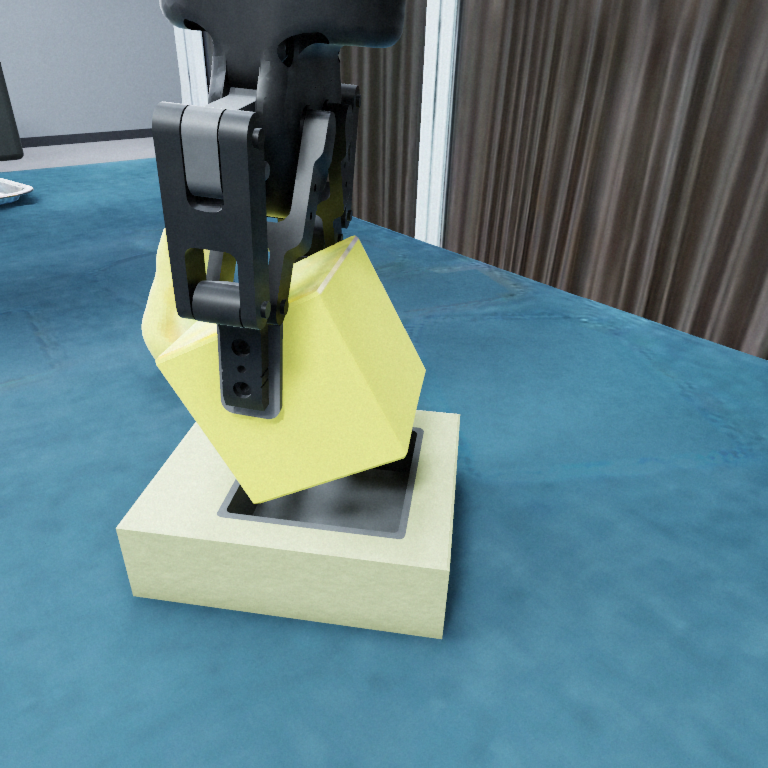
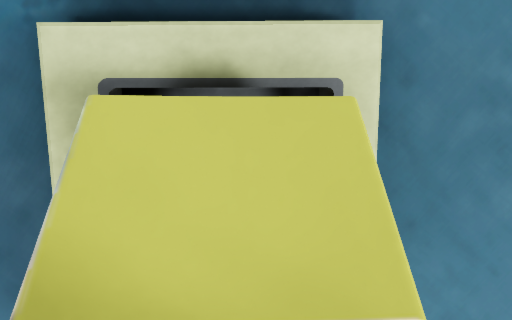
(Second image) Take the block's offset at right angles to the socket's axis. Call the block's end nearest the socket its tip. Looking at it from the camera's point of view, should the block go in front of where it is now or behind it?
behind
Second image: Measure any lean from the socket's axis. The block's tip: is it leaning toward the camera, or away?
toward
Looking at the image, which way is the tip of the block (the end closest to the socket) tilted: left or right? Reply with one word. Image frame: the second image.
right
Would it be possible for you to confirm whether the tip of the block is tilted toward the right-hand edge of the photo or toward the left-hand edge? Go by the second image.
It is tilted toward the right-hand edge.
